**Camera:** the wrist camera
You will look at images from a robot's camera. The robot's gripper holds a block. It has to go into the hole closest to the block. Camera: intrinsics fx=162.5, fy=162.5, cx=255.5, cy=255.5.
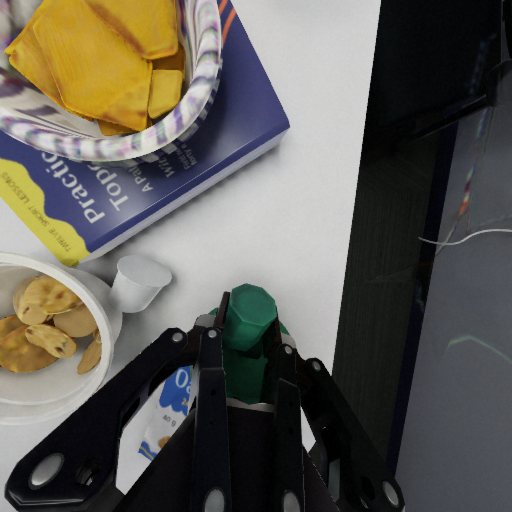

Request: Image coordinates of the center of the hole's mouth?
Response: (248, 338)
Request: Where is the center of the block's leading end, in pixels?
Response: (239, 328)
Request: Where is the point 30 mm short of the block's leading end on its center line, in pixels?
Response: (249, 308)
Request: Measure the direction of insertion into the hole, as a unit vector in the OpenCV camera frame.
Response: [-0.29, 0.87, 0.40]
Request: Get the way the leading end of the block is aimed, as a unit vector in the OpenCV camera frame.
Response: [-0.34, 0.78, 0.53]
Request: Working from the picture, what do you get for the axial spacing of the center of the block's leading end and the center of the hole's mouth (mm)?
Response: 10.4 mm
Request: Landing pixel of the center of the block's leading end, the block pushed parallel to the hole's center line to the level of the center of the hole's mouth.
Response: (236, 336)
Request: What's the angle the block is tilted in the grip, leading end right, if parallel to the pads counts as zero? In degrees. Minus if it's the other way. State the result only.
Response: +1
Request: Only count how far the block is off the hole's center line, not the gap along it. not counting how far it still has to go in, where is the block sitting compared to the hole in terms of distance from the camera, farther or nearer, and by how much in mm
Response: nearer, 4.1 mm
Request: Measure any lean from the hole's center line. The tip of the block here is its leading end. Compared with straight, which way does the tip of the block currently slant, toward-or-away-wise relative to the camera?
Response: Away from the camera
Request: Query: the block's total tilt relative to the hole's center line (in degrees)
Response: 9°
